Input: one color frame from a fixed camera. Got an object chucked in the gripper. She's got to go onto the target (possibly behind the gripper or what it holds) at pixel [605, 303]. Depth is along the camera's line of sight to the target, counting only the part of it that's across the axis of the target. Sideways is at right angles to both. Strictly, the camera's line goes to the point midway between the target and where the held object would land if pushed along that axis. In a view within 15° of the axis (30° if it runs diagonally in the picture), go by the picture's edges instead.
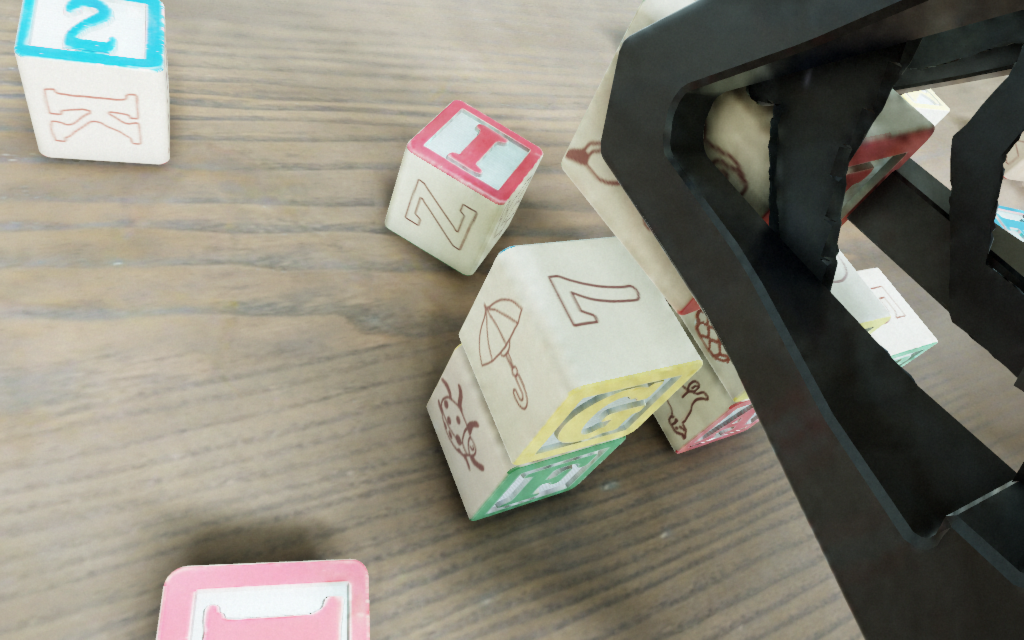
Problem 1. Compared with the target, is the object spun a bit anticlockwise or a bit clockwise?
anticlockwise

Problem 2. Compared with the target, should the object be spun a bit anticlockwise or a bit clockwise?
clockwise

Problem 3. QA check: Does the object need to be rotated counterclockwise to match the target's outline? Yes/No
No

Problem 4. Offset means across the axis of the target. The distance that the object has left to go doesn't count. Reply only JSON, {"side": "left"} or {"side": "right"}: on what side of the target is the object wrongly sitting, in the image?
{"side": "right"}

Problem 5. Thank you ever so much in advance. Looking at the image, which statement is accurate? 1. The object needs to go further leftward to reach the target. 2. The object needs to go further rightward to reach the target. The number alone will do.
1

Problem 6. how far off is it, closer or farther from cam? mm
farther, 1.7 mm

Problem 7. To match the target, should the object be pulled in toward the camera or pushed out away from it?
Pulled in

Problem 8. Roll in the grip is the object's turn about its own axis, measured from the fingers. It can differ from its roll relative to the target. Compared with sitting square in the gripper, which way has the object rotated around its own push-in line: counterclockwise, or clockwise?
It has rotated counterclockwise, by 8 degrees.

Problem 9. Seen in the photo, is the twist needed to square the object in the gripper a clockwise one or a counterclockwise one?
It's a clockwise twist.

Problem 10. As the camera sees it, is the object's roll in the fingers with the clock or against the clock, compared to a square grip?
against the clock
